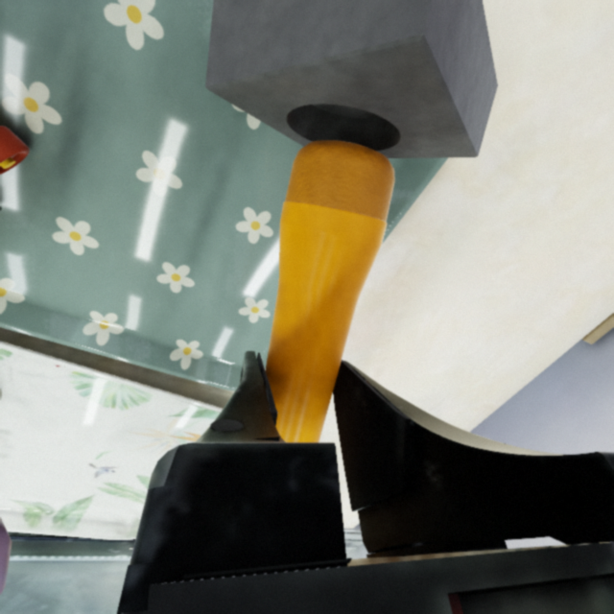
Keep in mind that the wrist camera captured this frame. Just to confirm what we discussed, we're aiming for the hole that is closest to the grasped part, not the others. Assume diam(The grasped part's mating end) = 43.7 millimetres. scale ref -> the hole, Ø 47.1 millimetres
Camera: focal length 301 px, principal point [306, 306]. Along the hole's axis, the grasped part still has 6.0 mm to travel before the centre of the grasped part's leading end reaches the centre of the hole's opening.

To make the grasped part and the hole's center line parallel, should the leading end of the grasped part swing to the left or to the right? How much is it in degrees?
1° left
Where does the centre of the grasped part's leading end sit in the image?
[348, 148]
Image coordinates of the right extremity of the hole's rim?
[399, 141]
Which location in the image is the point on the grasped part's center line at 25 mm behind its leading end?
[335, 210]
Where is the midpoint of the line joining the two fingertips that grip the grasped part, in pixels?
[303, 355]
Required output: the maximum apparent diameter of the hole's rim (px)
116
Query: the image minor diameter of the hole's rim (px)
43
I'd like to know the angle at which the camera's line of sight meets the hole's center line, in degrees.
71
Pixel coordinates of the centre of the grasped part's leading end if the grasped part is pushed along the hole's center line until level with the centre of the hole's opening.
[351, 133]
